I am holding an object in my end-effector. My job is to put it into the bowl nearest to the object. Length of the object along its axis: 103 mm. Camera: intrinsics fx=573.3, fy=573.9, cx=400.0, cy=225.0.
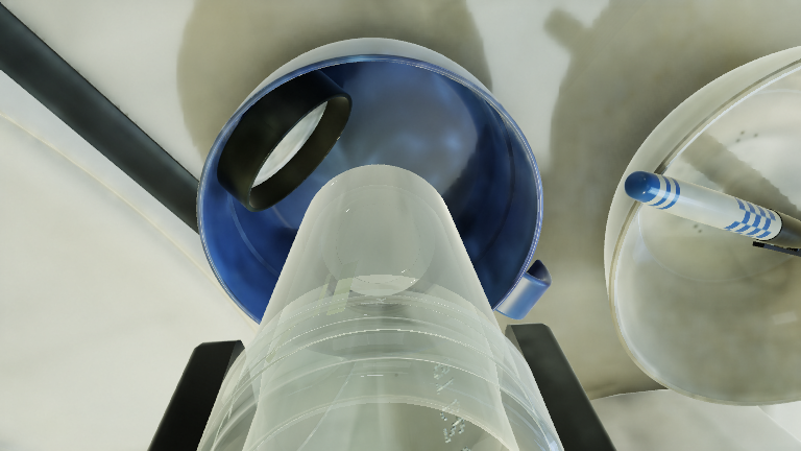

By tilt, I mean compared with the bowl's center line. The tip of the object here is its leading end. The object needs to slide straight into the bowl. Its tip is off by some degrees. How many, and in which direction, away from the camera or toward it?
12 degrees, away from the camera.

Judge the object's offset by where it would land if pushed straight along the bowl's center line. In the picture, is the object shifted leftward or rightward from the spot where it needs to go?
It's shifted rightward.

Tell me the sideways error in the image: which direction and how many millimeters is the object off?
Right, 1.4 mm

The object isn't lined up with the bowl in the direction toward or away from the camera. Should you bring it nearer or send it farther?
Farther

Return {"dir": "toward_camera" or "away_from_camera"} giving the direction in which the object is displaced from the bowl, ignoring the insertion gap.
{"dir": "toward_camera"}
